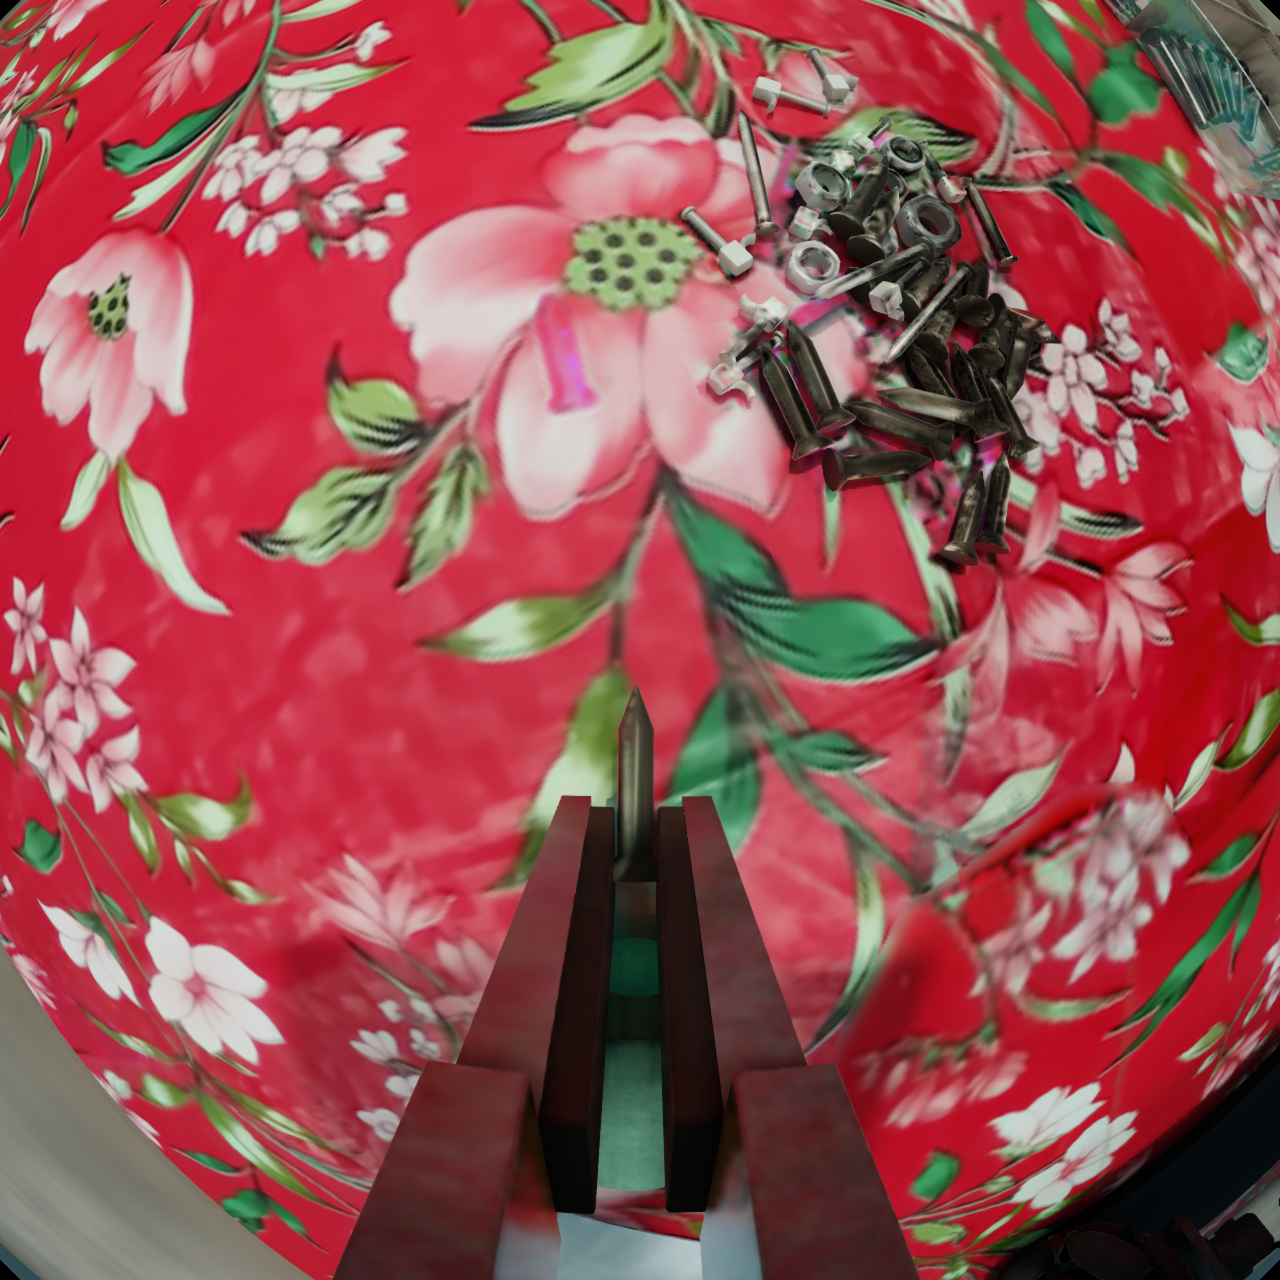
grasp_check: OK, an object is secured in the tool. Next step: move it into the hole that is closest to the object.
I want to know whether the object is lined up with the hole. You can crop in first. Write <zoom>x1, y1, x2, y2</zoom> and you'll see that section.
<zoom>440, 580, 970, 1110</zoom>
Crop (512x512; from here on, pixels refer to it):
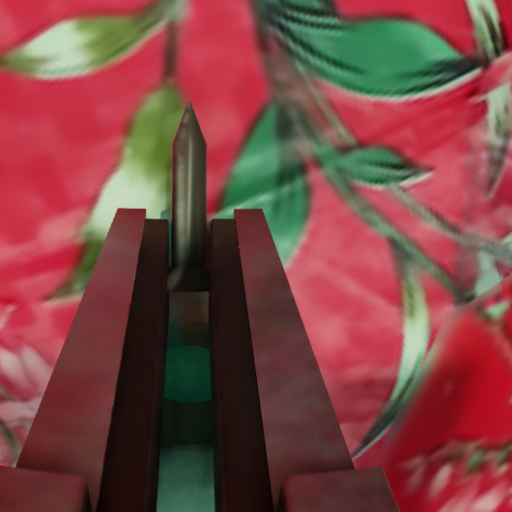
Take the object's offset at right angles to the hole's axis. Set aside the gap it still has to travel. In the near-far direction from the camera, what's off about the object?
It's too far from the camera.
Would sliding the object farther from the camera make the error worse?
Yes
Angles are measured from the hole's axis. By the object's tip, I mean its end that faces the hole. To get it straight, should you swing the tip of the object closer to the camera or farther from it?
farther
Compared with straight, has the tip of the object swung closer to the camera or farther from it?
closer
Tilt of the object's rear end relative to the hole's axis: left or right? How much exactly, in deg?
Left, 1°
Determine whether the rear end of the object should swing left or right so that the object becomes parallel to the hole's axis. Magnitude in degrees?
Right, 1°
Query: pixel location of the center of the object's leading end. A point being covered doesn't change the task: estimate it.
[189, 287]
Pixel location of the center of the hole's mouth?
[189, 372]
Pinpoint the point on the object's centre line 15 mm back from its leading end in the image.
[189, 172]
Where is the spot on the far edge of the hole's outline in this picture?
[189, 345]
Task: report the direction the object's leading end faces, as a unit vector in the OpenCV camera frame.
[0.00, 0.97, -0.22]
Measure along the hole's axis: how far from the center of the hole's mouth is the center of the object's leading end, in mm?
6.9 mm
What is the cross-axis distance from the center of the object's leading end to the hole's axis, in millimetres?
9.3 mm
